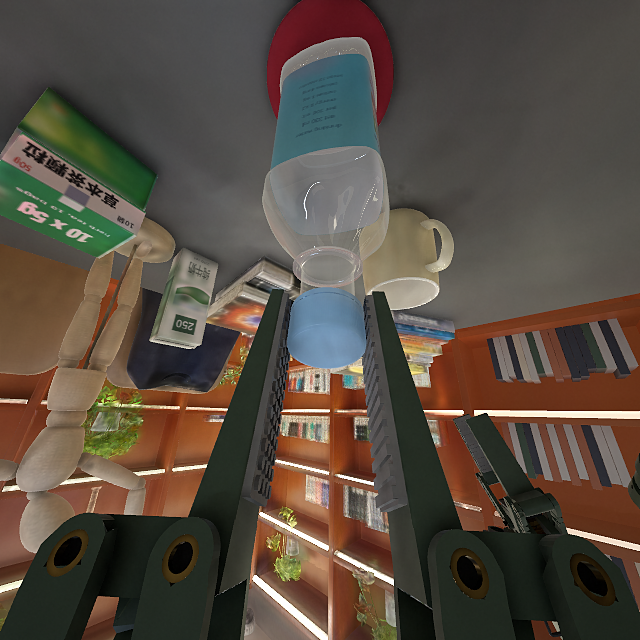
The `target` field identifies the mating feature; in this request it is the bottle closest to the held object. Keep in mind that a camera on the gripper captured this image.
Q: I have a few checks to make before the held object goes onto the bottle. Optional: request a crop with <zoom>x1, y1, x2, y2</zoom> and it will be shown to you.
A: <zoom>240, 200, 400, 360</zoom>
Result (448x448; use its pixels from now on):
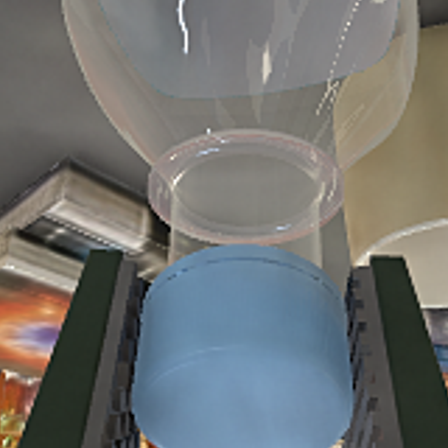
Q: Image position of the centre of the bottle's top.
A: [245, 199]
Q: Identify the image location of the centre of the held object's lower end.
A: [243, 318]
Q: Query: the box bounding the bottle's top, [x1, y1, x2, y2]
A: [147, 136, 344, 247]
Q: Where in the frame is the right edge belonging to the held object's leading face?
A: [345, 320]
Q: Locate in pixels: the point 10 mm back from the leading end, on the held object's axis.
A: [242, 369]
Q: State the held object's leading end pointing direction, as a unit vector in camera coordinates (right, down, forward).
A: [0.03, -0.76, 0.65]
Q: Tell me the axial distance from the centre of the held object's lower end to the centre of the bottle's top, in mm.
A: 23
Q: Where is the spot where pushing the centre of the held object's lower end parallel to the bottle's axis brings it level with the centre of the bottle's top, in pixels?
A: [245, 192]
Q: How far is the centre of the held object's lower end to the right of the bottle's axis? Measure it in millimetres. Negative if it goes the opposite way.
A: 0
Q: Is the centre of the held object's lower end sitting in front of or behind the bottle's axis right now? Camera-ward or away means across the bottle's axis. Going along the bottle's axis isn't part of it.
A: In front
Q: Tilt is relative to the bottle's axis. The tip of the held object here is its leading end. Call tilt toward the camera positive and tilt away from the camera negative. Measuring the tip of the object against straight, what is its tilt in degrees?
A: -19°
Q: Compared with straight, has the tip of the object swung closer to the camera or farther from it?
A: farther
